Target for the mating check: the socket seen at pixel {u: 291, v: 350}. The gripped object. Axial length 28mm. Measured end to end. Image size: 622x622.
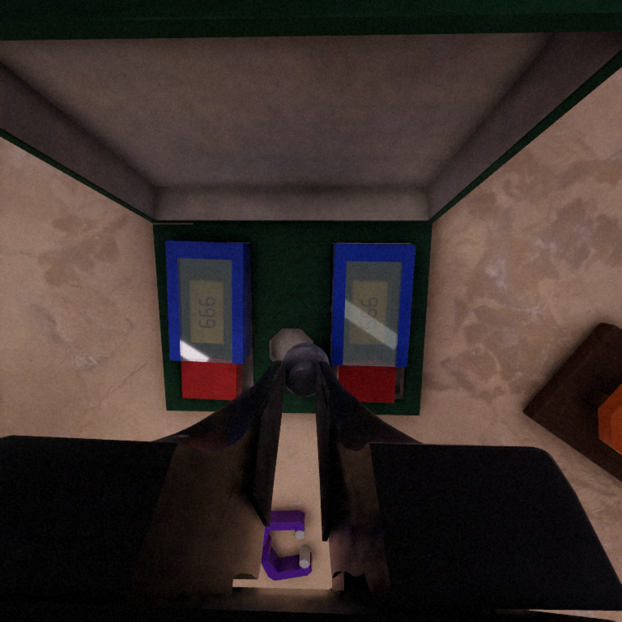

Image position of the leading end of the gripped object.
(305,365)

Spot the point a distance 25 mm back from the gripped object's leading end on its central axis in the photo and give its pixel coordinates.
(304,380)

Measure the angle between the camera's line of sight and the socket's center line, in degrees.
17°

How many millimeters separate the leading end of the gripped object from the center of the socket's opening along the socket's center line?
29.0 mm

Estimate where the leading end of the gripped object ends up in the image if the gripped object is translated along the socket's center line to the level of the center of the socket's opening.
(307,350)

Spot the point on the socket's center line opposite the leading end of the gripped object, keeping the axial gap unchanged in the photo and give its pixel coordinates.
(286,365)

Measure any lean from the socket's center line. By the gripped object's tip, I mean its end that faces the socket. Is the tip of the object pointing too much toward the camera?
No
